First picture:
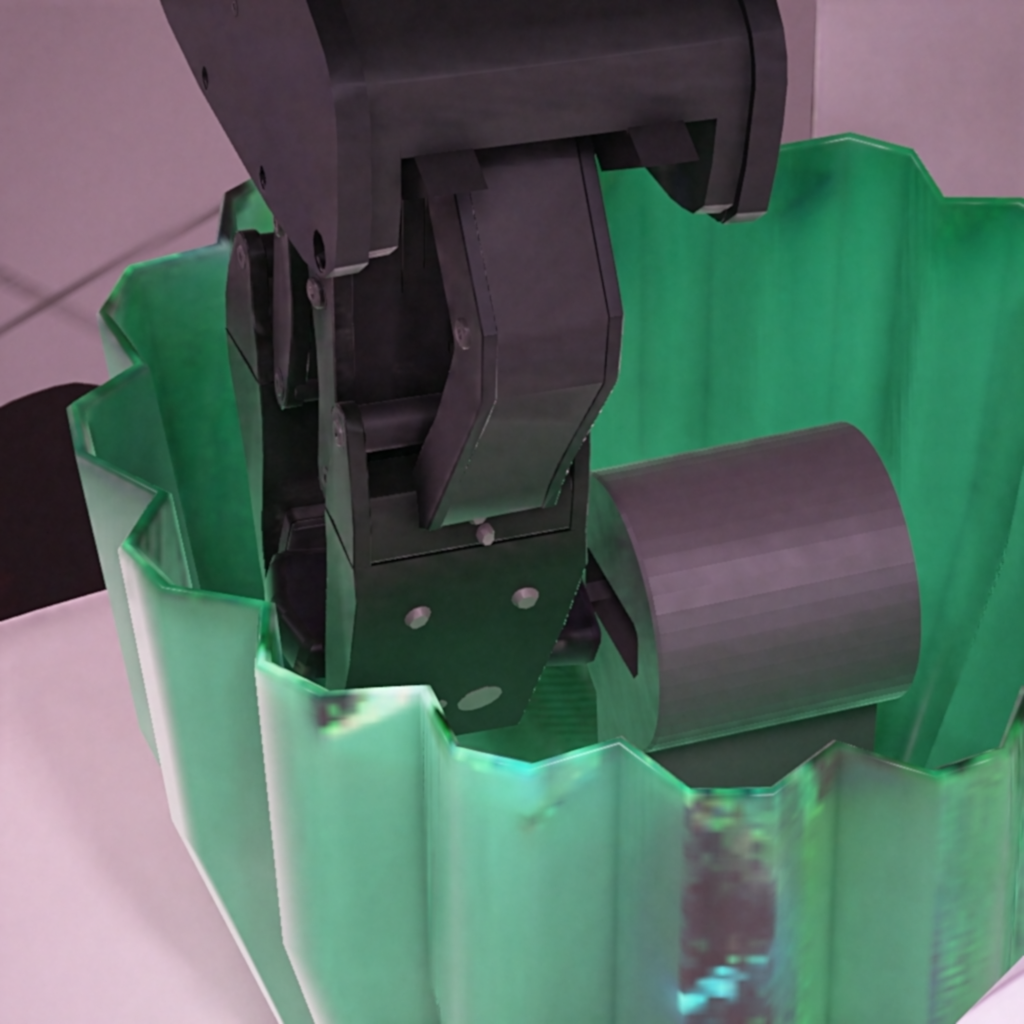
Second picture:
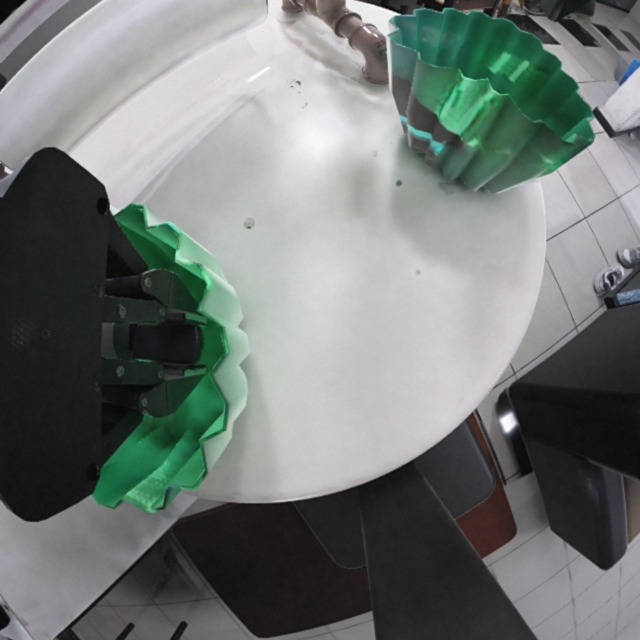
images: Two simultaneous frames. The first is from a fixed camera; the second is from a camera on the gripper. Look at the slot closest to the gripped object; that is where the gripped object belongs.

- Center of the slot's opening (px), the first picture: (611, 612)
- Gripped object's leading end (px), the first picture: (583, 600)
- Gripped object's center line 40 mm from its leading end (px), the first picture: (307, 613)
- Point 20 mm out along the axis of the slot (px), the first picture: (472, 641)
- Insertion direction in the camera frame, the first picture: [0.95, -0.19, 0.25]
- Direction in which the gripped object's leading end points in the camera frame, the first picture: [0.93, -0.04, 0.36]
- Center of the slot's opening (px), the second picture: (133, 333)
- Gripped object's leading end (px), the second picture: (137, 342)
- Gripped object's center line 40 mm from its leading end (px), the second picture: (193, 345)
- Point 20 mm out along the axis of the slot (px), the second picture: (163, 335)
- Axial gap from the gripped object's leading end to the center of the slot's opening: 2.5 mm
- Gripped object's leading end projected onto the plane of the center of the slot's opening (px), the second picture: (134, 341)
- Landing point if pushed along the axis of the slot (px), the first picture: (600, 596)
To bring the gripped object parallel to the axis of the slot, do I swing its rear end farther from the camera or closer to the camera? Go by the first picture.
Farther
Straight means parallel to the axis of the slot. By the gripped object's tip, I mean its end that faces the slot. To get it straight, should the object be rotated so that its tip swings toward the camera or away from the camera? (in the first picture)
Toward the camera
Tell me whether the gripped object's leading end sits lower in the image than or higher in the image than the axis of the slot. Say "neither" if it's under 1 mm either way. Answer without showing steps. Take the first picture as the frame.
Higher
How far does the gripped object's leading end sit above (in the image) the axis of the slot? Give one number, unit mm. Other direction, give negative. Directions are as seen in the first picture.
2.5
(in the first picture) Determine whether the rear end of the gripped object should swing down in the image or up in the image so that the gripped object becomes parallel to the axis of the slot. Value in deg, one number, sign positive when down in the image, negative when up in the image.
8
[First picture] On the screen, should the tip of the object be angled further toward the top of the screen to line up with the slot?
Yes
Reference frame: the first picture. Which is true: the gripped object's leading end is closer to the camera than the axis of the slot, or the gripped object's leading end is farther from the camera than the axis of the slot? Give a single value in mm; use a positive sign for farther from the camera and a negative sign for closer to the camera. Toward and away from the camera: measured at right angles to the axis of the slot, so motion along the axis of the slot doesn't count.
3.8
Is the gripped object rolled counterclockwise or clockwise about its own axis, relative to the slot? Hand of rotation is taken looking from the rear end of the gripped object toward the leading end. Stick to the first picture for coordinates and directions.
Clockwise
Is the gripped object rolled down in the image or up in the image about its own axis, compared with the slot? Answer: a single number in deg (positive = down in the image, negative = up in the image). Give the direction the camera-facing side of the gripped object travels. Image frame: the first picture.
13
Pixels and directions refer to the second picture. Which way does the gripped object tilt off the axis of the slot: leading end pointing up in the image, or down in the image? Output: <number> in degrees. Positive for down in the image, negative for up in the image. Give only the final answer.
0
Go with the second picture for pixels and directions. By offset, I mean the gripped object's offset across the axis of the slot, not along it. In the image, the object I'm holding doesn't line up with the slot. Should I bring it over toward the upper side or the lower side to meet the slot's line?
upper
